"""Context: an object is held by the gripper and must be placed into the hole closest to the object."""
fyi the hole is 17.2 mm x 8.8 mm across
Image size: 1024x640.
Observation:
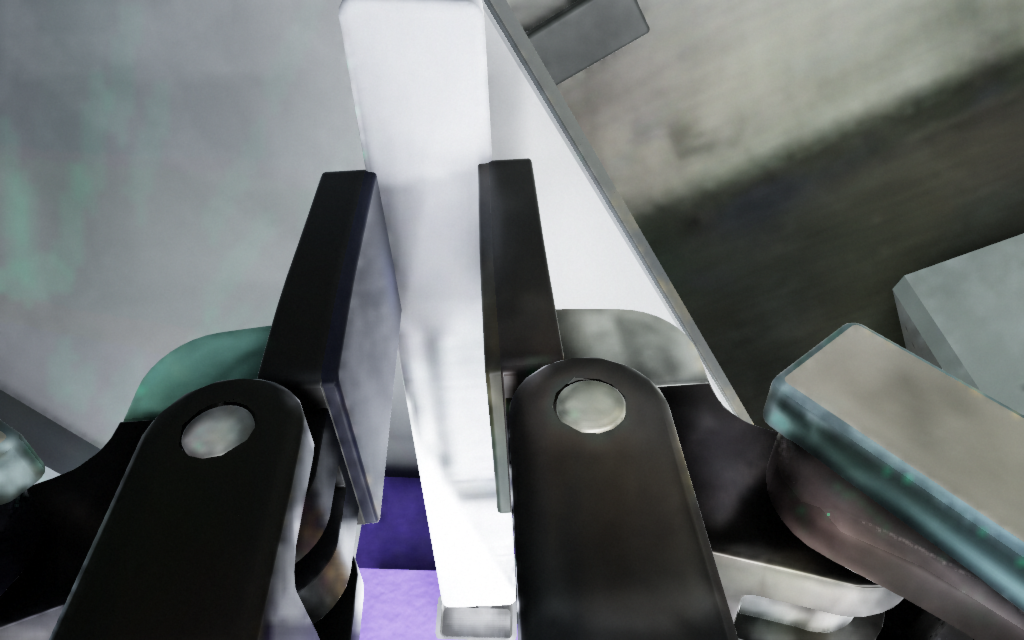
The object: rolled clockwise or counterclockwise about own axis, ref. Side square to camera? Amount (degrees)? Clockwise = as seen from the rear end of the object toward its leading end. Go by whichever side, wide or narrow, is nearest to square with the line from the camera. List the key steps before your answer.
Across its leading end, its midline runs from [445, 594] to [515, 589]
Square to the camera, that would run from [445, 596] to [515, 587]
So it's rolled about 4° clockwise
Final answer: clockwise, 4°
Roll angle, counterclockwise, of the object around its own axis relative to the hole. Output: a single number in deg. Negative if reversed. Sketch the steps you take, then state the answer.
Across its leading end, its midline runs from [445, 594] to [515, 589]
Matched to the hole, that would run from [445, 591] to [515, 591]
So it's rolled about 5° counterclockwise
Final answer: +5
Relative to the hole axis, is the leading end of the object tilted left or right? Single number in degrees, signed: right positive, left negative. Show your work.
Leading end at [480, 591]
50 mm back along its center line: [465, 443]
If it were straight, that would be at [485, 520]
The difference has a component of 22.6 px left
At about 5.9 px/mm, that's 22.6 / 5.9 = 3.8 mm
Its rear end leans asin(3.8 / 50) = 4° that way, so its leading end points right
Final answer: +4
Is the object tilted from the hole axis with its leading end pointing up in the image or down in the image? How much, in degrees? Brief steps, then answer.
Leading end at [480, 591]
50 mm back along its center line: [465, 443]
If it were straight, that would be at [485, 520]
The difference has a component of 81.4 px up in the image
At about 5.65 px/mm, that's 81.4 / 5.65 = 14.4 mm
Its rear end leans asin(14.4 / 50) = 17° that way, so its leading end points down in the image
Final answer: down, 17°
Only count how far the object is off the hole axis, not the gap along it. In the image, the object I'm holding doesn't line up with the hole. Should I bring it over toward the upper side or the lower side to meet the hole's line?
lower
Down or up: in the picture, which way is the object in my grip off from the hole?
up
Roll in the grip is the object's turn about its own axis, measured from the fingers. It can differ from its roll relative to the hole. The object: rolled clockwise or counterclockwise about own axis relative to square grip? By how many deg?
counterclockwise, 1°
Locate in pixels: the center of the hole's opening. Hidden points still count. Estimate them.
[476, 617]
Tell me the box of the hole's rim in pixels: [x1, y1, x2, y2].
[439, 597, 512, 638]
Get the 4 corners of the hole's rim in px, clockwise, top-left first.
[442, 597], [512, 599], [512, 638], [439, 636]
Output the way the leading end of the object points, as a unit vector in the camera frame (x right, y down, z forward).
[0.03, 0.78, 0.63]
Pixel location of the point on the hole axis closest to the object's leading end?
[477, 602]
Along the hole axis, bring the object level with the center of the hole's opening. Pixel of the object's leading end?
[479, 608]
